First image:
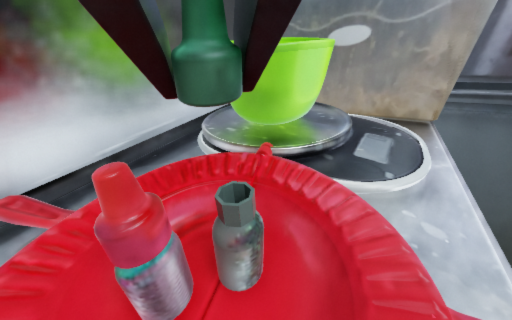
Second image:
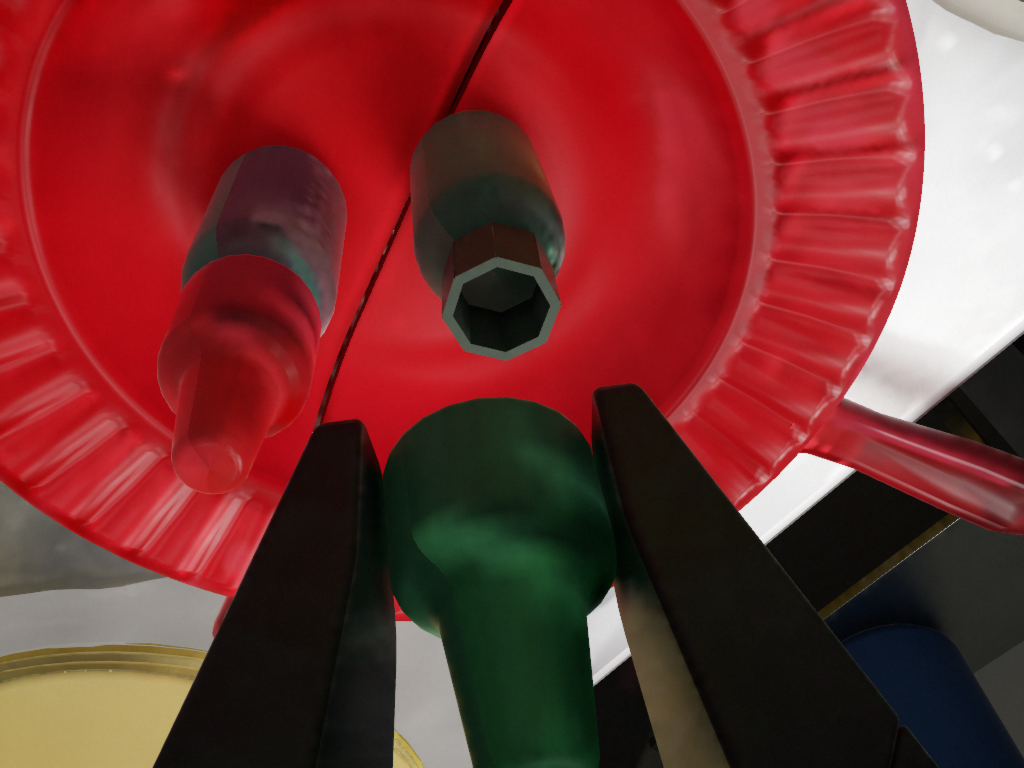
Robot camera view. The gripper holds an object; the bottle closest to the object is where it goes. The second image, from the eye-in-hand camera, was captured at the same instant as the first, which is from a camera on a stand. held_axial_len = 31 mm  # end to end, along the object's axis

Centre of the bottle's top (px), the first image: [234, 192]
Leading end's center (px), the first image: [211, 96]
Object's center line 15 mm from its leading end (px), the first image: [203, 43]
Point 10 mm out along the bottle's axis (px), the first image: [231, 171]
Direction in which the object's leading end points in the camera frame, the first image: [0.01, 0.81, 0.58]
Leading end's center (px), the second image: [488, 468]
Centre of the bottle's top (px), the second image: [501, 310]
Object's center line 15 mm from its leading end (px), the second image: [500, 598]
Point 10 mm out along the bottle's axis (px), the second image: [505, 350]
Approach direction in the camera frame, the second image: [-0.07, -0.56, 0.82]
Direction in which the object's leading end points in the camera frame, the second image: [-0.09, -0.65, 0.75]
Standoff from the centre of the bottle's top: 36.8 mm
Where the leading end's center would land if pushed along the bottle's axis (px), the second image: [474, 288]
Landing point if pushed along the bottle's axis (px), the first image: [225, 188]
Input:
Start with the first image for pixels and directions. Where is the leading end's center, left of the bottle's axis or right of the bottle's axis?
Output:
Left
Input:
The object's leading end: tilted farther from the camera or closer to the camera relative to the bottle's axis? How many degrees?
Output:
6.4 degrees farther
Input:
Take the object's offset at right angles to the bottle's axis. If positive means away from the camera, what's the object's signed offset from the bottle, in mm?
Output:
+3.6 mm
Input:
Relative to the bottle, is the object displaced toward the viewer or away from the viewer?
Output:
Away from the viewer
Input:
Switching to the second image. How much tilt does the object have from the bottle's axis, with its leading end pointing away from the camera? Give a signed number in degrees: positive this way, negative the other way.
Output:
-6.5
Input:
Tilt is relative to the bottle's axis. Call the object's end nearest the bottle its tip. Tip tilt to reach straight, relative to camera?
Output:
6.5° away from the camera.
